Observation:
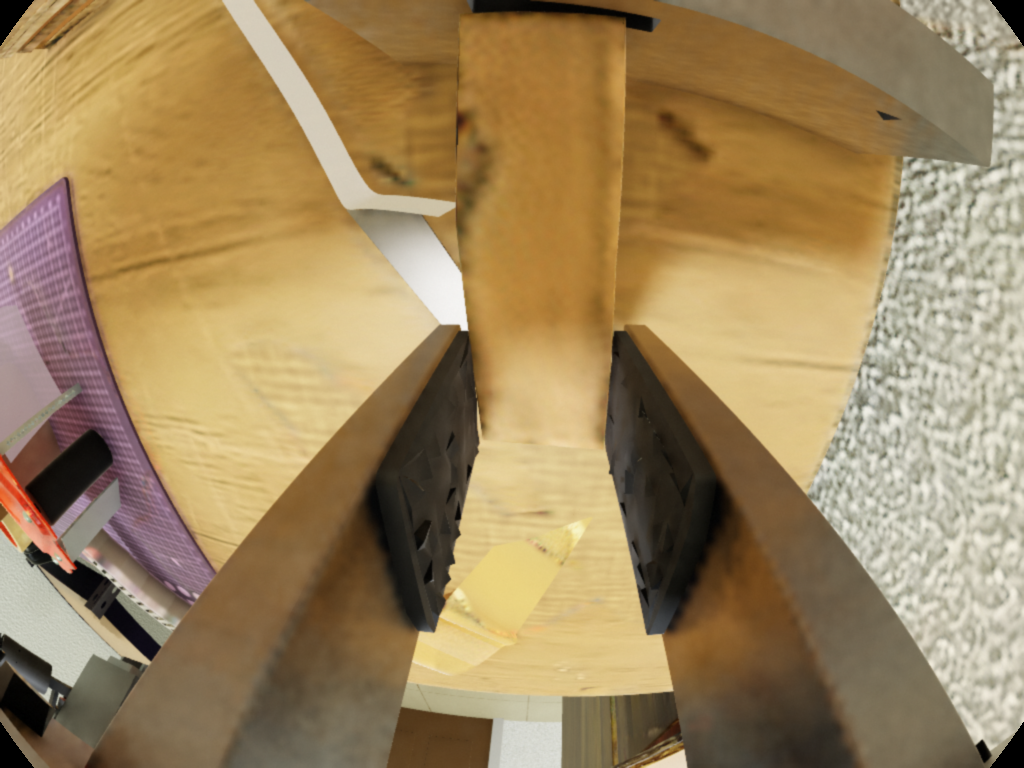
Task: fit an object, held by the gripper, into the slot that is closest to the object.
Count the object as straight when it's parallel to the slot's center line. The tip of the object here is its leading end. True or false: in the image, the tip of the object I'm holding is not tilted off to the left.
False
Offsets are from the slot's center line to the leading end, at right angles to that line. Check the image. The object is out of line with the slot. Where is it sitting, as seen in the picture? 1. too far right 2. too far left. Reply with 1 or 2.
2
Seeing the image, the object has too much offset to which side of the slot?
The left
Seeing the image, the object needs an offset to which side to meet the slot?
The right
